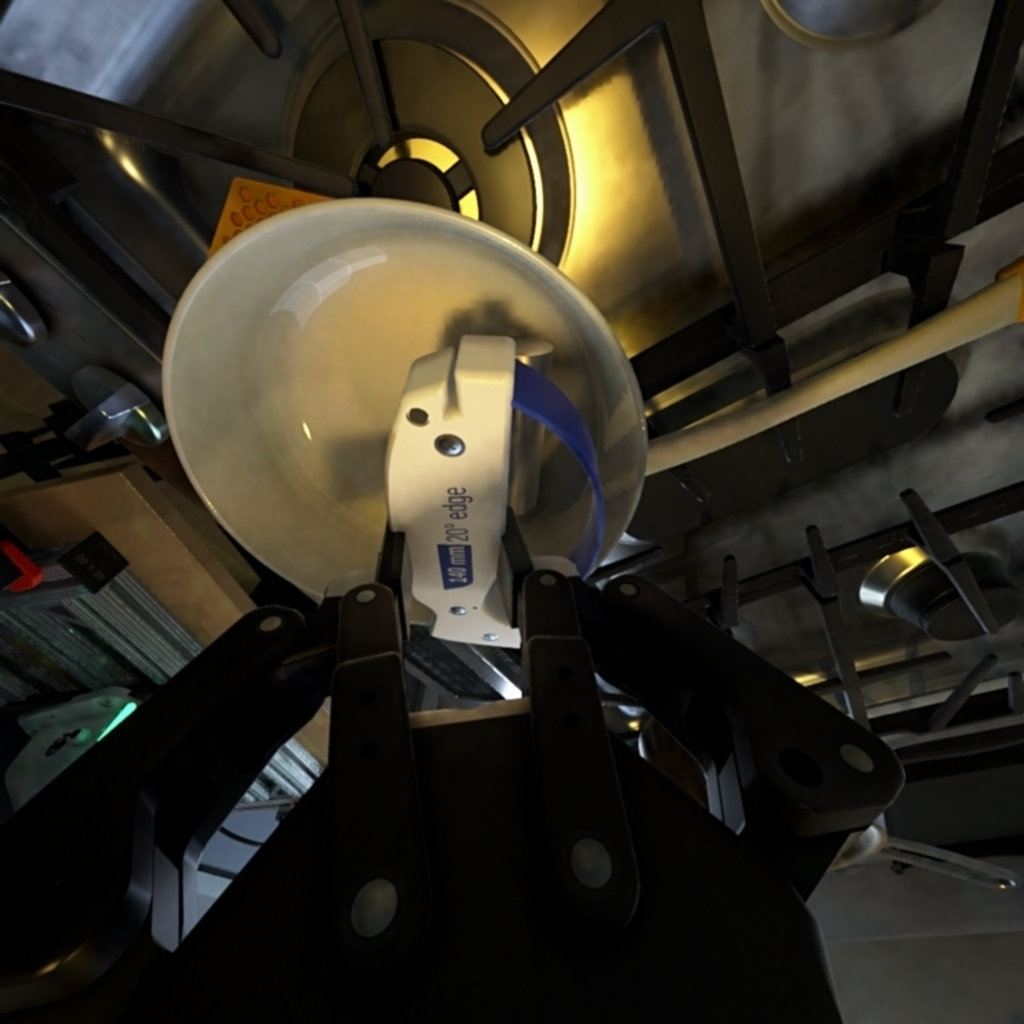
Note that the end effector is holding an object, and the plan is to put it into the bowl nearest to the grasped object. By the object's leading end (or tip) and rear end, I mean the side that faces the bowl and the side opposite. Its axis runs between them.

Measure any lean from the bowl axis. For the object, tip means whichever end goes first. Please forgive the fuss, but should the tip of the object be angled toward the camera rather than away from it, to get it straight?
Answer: No

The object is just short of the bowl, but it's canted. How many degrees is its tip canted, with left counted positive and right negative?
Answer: +3°

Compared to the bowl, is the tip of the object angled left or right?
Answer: Left.

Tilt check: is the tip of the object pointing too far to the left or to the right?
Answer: left

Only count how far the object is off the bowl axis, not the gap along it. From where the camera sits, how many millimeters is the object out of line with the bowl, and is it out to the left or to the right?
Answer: 34 mm, to the right

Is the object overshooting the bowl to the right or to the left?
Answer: right
